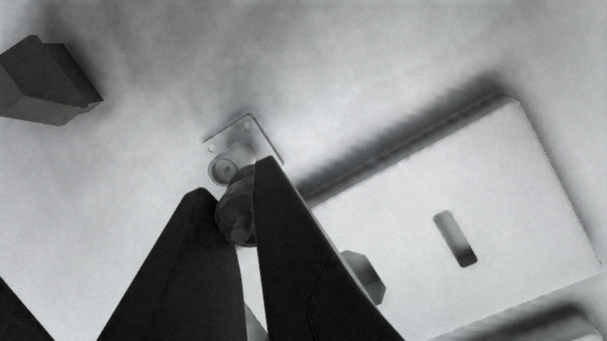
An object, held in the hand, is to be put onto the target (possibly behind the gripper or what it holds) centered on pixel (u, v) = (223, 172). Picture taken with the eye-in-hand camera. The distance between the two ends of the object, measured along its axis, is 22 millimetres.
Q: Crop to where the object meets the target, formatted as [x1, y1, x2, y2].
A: [150, 110, 340, 300]
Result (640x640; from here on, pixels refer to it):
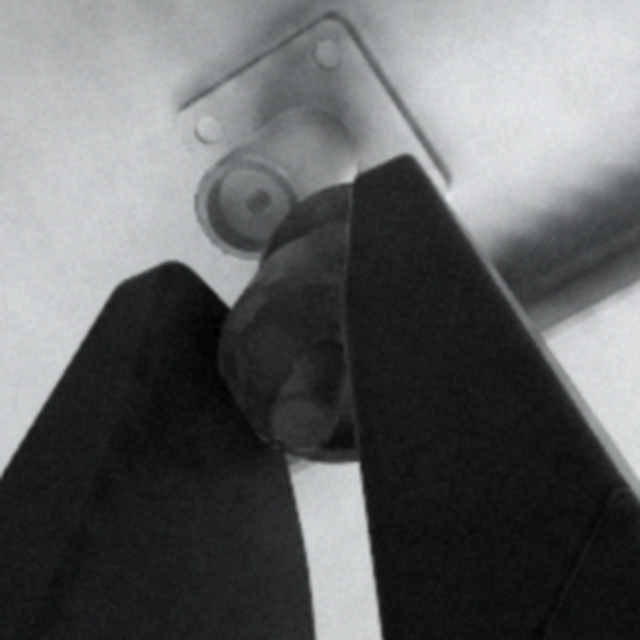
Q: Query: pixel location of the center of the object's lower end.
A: [368, 277]
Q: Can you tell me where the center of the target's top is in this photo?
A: [248, 211]
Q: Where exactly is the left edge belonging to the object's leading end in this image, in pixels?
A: [266, 275]
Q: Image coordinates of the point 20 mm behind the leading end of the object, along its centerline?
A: [308, 405]
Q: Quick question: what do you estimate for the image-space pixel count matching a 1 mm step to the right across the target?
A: 13.4
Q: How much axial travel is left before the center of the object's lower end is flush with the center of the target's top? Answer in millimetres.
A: 1.5 mm
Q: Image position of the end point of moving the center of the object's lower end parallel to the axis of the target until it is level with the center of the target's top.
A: [373, 270]
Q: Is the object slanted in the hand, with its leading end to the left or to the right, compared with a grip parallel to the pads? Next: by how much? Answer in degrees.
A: 0°
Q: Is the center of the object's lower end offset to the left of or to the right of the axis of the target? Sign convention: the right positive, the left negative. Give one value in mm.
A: 9.1
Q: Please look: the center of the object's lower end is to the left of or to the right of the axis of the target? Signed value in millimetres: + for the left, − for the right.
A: -9.1
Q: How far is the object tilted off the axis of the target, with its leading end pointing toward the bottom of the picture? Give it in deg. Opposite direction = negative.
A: -1
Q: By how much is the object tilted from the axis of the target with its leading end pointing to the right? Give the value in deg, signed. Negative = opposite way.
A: -5
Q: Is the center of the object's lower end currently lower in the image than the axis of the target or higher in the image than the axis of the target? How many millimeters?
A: Lower, 4.0 mm
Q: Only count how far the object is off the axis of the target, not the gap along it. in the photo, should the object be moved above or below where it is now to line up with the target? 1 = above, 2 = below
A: 1
